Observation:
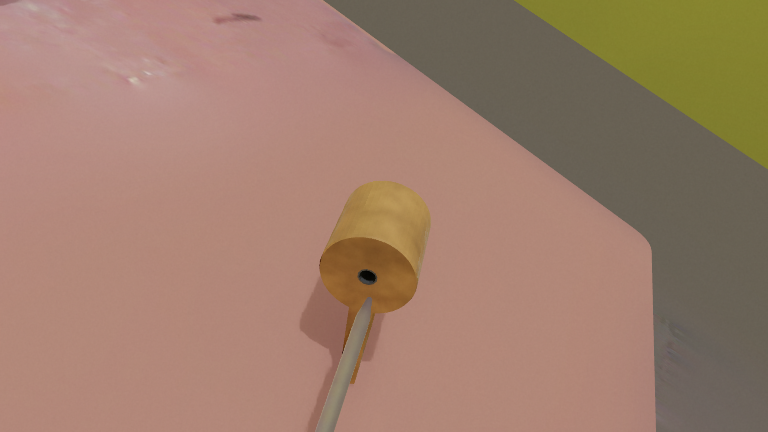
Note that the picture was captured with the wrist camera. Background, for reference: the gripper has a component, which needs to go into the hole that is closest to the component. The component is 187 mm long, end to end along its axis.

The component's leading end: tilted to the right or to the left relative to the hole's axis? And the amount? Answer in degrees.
right, 1 degree
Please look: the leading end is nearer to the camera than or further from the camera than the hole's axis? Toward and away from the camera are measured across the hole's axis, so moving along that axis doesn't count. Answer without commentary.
further
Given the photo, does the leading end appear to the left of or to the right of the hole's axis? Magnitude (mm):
right, 2.6 mm
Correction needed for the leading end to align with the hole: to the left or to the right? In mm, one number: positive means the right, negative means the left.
-2.6
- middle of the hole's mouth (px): [367, 277]
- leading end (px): [369, 298]
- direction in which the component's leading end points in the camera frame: [0.21, -0.58, 0.79]
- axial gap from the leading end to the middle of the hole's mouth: 3.5 mm
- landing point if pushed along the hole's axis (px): [372, 290]
